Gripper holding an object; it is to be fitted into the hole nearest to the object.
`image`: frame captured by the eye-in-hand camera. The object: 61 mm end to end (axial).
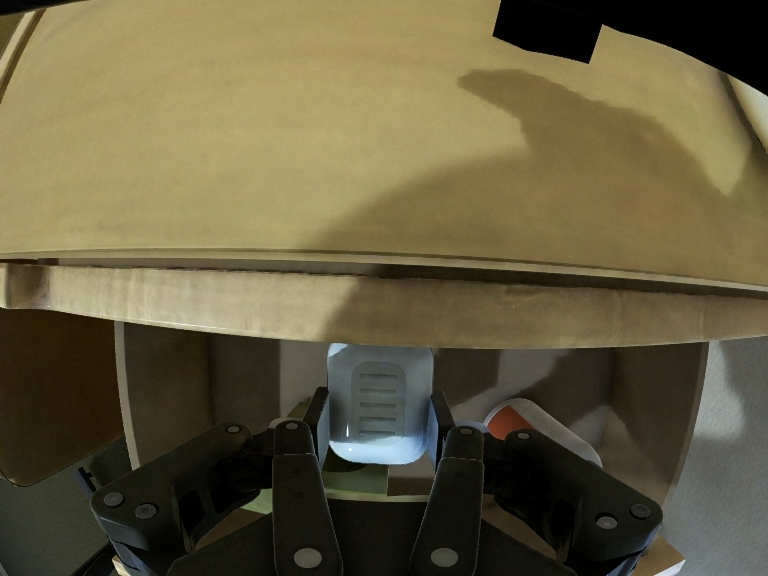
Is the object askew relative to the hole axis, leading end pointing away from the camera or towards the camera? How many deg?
4 degrees towards

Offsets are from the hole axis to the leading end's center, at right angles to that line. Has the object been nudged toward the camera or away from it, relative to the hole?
Toward it

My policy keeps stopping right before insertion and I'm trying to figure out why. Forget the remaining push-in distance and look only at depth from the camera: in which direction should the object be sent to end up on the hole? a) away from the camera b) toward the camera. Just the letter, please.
a

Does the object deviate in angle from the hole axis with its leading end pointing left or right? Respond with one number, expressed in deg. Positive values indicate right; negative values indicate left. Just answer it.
1

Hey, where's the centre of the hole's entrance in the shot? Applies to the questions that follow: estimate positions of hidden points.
(318, 457)

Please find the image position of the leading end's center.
(377, 462)

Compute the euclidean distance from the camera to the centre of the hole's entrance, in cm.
16.8 cm

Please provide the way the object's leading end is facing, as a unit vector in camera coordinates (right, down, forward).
[-0.03, 1.00, -0.08]

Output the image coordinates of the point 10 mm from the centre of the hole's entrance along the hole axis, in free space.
(318, 439)

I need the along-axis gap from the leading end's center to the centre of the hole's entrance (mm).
3.8

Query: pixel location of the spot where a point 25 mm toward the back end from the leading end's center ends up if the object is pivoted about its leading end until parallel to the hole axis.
(380, 412)

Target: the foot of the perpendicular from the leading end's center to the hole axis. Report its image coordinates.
(318, 451)

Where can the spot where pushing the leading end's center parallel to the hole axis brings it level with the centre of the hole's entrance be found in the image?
(377, 469)
